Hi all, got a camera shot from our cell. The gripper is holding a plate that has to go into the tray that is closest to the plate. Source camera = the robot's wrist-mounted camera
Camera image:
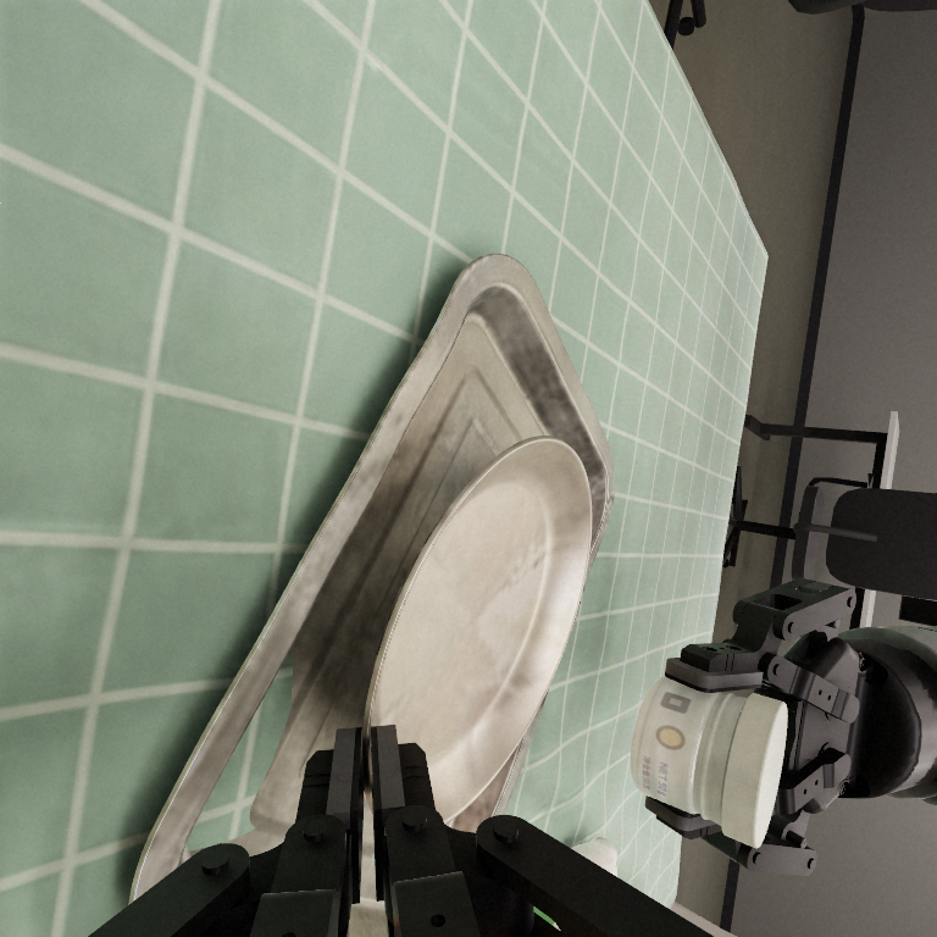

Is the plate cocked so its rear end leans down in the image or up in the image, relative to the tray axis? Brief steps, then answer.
Leading end at x=474, y=619
10 mm back along its center line: x=497, y=630
If it were straight, that would be at x=497, y=626
The difference has a component of 3.4 px down in the image
At about 2.96 px/mm, that's 3.4 / 2.96 = 1.1 mm
Its rear end leans asin(1.1 / 10) = 6° that way, so its leading end points up in the image
Final answer: down
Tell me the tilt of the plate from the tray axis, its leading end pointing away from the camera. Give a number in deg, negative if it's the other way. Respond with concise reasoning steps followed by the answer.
If it were straight, the plate would be seen about 59° from end-on
It's seen about 64° from end-on
Its rear end leans 64 - 59 = 5° away from the camera, so its leading end points toward the camera
Final answer: -5
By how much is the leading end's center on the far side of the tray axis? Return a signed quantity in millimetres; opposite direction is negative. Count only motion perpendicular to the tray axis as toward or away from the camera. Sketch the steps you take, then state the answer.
Leading end at x=474, y=619, tray at x=468, y=623
Gap along the axis ≈ 16.1 mm
Pushed straight in, it lands at x=438, y=608
Its miss has a component of 33.2 px toward the camera
Scale that way ≈ 1.41 px/mm
Offset = 33.2 / 1.41 = 23.5 mm
Final answer: -23.5
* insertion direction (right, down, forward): [-0.82, -0.12, 0.56]
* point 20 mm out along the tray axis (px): x=511, y=637
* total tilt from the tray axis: 8 degrees
